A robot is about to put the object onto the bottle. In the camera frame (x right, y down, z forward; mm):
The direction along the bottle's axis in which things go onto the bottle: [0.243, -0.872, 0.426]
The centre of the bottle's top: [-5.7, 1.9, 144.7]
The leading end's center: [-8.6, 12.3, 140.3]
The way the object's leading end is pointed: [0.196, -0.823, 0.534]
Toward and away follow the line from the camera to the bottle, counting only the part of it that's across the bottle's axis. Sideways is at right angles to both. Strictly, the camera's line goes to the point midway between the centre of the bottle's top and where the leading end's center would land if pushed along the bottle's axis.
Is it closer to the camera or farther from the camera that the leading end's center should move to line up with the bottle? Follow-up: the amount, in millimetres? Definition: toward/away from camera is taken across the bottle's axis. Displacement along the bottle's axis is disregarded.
Closer, 0.6 mm
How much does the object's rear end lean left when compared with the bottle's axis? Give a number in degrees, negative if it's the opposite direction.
-2
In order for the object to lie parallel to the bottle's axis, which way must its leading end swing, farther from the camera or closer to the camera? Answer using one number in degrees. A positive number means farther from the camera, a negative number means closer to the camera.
-7
